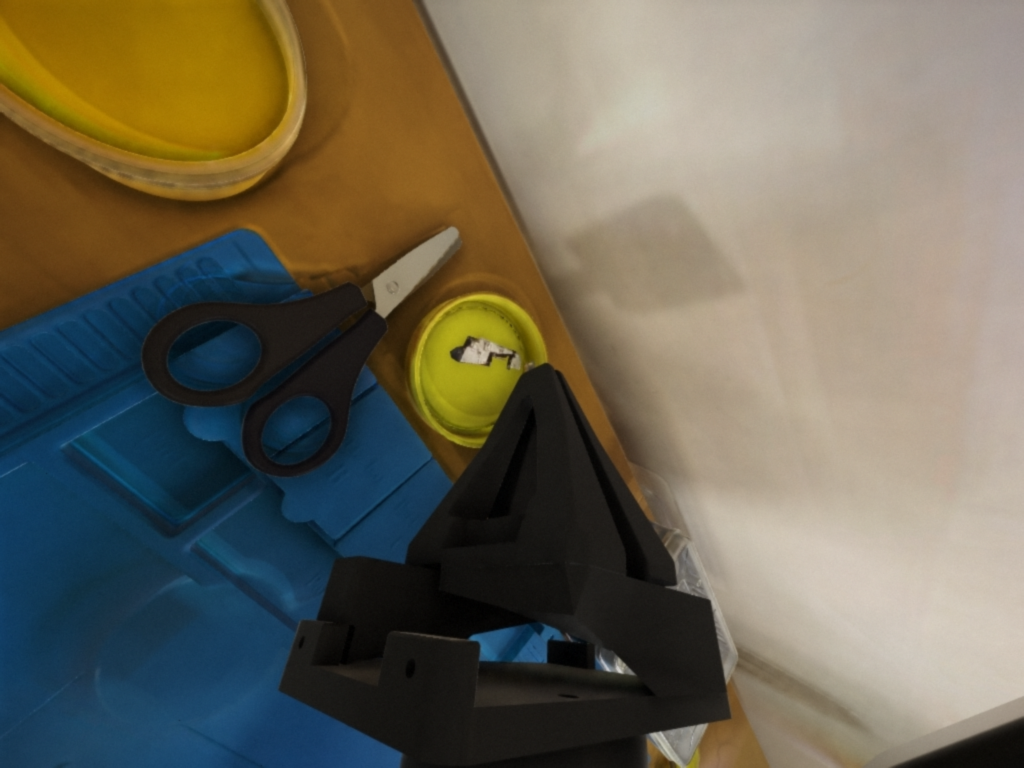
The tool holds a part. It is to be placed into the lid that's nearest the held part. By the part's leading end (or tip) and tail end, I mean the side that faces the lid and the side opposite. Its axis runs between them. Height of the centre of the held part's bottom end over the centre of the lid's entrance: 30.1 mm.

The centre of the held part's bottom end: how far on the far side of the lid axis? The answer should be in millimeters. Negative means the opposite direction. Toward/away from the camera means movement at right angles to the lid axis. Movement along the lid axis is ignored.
0

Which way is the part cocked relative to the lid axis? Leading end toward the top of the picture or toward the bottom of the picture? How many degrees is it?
Can't tell exactly from this view: somewhere between 21 degrees up and 8 degrees down. I'd look again from closer, or from another side.

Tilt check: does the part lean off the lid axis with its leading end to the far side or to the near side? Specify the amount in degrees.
Hard to tell from this view: probably between 13 degrees to the near side and 15 degrees to the far side. A closer look or another angle would help.

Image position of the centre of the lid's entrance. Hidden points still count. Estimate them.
(489, 370)

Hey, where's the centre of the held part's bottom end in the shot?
(528, 371)

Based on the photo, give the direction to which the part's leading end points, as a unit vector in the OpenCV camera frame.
[-0.58, -0.10, 0.81]

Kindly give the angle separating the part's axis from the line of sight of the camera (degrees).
38

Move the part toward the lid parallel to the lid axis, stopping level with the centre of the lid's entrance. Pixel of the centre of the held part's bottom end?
(489, 368)
